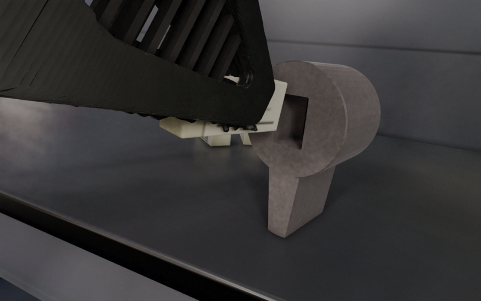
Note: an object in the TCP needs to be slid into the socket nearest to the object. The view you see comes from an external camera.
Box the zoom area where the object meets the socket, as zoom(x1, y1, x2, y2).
zoom(230, 30, 390, 190)
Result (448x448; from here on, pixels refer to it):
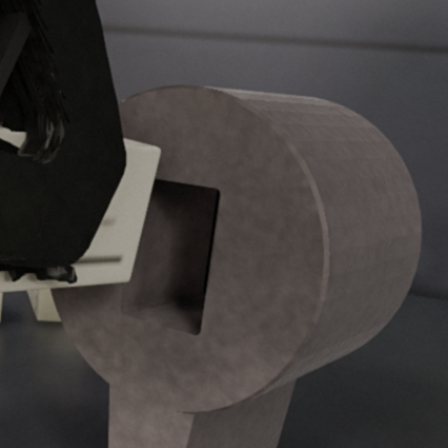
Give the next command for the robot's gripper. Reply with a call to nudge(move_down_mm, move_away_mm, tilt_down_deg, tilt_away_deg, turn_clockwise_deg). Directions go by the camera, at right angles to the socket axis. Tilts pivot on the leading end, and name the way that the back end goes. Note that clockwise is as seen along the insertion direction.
nudge(7.2, -1.8, 4, 0, -6)
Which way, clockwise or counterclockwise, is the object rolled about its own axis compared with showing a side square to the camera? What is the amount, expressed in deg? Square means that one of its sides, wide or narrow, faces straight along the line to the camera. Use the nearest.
13.1 degrees clockwise
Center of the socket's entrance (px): [167, 255]
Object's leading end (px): [113, 206]
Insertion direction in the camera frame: [0.66, -0.17, 0.73]
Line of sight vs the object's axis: 36.5 degrees
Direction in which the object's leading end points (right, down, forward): [0.67, -0.10, 0.74]
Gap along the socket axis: 8.4 mm
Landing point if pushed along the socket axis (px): [149, 203]
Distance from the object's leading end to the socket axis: 7.4 mm
